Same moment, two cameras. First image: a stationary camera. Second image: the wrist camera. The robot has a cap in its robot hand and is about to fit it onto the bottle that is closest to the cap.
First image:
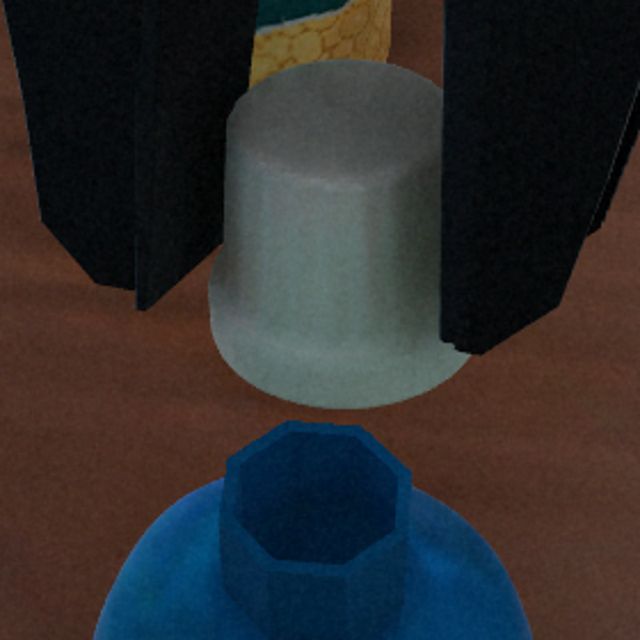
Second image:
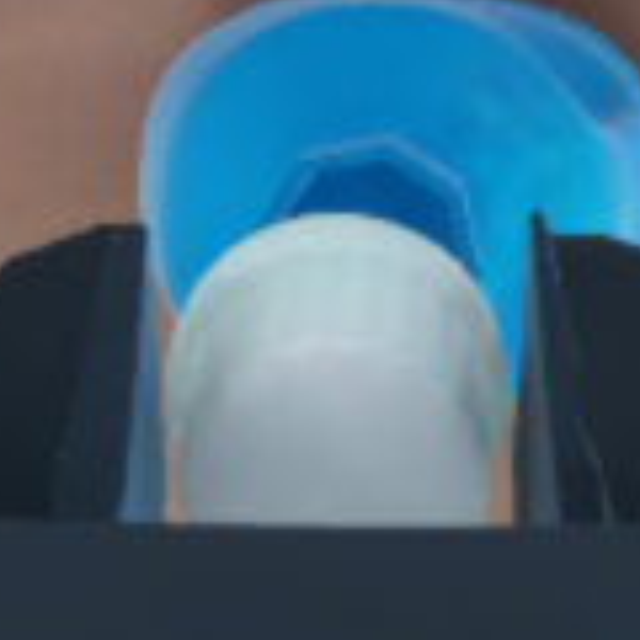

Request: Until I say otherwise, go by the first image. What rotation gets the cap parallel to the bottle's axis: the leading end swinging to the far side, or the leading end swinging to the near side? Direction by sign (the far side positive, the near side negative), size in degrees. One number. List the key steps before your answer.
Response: Leading end at (345, 323)
20 mm back along its center line: (343, 150)
If it were straight, that would be at (348, 169)
The difference has a component of 20.6 px to the far side
At about 7.67 px/mm, that's 20.6 / 7.67 = 2.7 mm
Its back end leans asin(2.7 / 20) = 8° that way, so its leading end points to the near side
Answer: 8

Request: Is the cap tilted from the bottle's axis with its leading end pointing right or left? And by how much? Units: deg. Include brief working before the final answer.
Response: Leading end at (345, 323)
20 mm back along its center line: (343, 150)
If it were straight, that would be at (348, 169)
The difference has a component of 5.4 px left
At about 11.37 px/mm, that's 5.4 / 11.37 = 0.5 mm
Its back end leans asin(0.5 / 20) = 1° that way, so its leading end points right
Answer: right, 1°

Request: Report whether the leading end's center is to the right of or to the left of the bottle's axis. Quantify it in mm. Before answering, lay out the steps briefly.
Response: Leading end at (345, 323), bottle at (316, 495)
Gap along the axis ≈ 20.1 mm
Pushed straight on, it lands at (343, 452)
Its miss has a component of 26.9 px right
Scale that way ≈ 9.71 px/mm
Offset = 26.9 / 9.71 = 2.8 mm
Answer: right, 2.8 mm

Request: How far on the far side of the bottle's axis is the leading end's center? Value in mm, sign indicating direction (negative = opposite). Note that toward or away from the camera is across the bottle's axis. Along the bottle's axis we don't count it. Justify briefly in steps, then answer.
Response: Leading end at (345, 323), bottle at (316, 495)
Gap along the axis ≈ 20.1 mm
Pushed straight on, it lands at (343, 452)
Its miss has a component of 43.4 px to the far side
Scale that way ≈ 7.73 px/mm
Offset = 43.4 / 7.73 = 5.6 mm
Answer: 5.6

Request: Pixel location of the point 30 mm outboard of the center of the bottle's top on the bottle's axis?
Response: (316, 295)

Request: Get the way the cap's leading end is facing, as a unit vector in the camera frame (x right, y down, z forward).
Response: [0.07, 0.78, 0.63]

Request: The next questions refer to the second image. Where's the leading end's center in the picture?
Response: (337, 371)

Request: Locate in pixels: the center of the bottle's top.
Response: (365, 257)

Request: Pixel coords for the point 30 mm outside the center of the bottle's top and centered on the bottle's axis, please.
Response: (341, 315)

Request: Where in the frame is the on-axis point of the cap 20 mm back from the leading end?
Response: (334, 467)

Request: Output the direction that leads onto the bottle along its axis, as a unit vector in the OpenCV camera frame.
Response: [0.02, -0.08, 1.00]

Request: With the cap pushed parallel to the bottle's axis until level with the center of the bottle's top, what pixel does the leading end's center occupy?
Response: (353, 326)

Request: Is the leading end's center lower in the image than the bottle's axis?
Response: yes

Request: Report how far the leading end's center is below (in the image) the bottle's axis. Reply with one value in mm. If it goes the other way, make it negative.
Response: 6.2
